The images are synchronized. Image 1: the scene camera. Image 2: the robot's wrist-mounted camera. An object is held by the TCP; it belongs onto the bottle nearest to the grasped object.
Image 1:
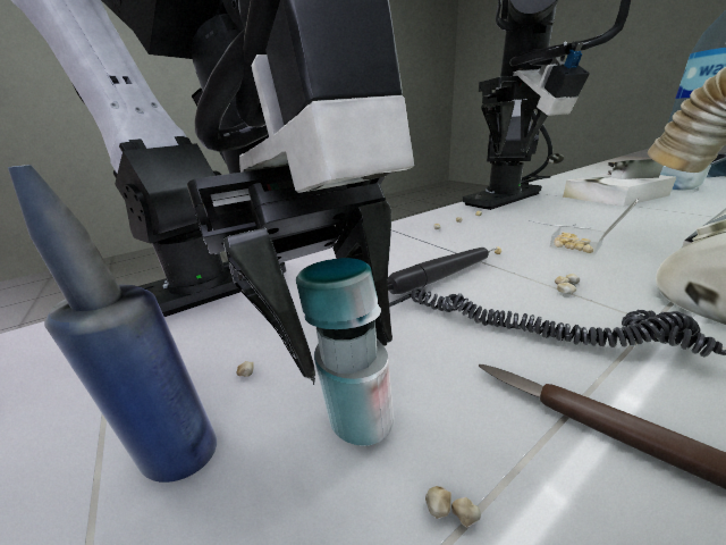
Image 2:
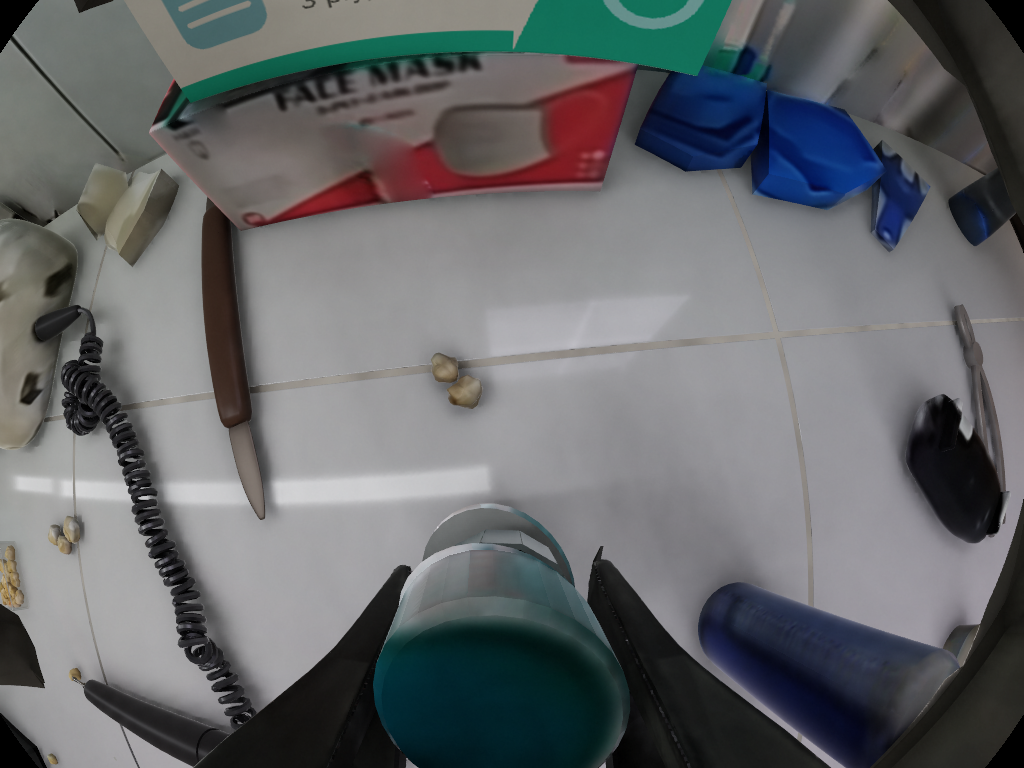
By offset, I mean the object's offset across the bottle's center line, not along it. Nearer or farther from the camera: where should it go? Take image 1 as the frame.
nearer
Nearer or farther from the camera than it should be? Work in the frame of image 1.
farther
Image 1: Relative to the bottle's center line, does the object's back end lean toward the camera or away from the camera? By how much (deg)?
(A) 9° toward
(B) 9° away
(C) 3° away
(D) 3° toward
B
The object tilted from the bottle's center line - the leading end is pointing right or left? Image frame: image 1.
Right
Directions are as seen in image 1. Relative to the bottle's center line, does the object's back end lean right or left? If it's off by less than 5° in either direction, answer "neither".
neither
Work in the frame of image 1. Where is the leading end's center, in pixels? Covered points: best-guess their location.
(342, 311)
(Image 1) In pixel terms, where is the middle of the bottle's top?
(345, 322)
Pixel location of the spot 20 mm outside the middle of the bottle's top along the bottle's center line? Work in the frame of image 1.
(342, 289)
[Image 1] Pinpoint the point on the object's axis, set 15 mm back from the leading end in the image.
(337, 285)
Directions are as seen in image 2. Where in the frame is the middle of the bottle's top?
(499, 616)
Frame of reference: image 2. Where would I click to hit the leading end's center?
(496, 646)
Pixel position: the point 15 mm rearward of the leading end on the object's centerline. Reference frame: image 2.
(492, 694)
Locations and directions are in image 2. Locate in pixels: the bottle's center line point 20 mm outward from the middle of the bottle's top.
(496, 658)
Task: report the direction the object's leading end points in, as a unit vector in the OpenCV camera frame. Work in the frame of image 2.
[0.01, 0.05, 1.00]
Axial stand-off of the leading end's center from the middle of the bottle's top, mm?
4.2 mm
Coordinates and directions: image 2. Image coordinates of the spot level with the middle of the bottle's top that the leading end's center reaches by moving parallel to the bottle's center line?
(497, 638)
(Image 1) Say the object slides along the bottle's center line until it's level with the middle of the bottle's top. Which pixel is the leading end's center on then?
(342, 318)
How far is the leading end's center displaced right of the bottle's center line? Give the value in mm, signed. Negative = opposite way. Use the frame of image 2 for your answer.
-0.1
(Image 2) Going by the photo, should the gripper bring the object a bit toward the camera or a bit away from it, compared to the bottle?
A bit toward the camera, 4.7 mm.
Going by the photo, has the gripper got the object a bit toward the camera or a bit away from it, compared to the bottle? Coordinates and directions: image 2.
A bit away from the camera, 4.7 mm.
